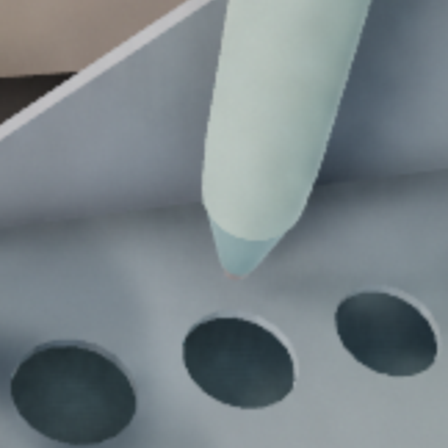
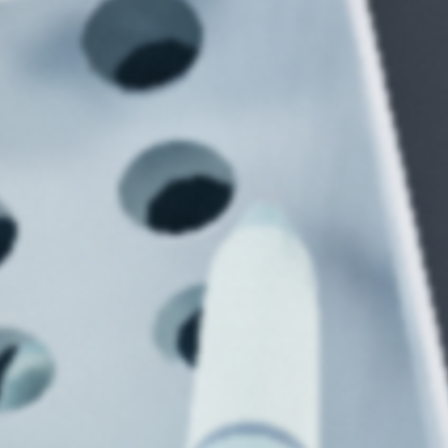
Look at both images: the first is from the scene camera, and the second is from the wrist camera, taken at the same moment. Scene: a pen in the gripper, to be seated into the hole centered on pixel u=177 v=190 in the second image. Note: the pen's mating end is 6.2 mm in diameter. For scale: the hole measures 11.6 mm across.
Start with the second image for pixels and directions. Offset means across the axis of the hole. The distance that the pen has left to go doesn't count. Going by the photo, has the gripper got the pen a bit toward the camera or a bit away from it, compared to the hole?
A bit away from the camera, 1.6 mm.
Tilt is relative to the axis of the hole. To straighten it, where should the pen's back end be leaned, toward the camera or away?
It should be leaned away from the camera.
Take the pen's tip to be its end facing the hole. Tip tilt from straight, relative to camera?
10° away from the camera.
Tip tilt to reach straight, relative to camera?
10° toward the camera.
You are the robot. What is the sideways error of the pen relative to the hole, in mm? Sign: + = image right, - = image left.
+8.2 mm
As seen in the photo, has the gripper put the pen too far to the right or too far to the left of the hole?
It has put it too far to the right.
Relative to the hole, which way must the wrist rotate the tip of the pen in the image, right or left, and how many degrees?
Left, 7 degrees
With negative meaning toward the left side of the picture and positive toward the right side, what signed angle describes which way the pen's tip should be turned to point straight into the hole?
-7°
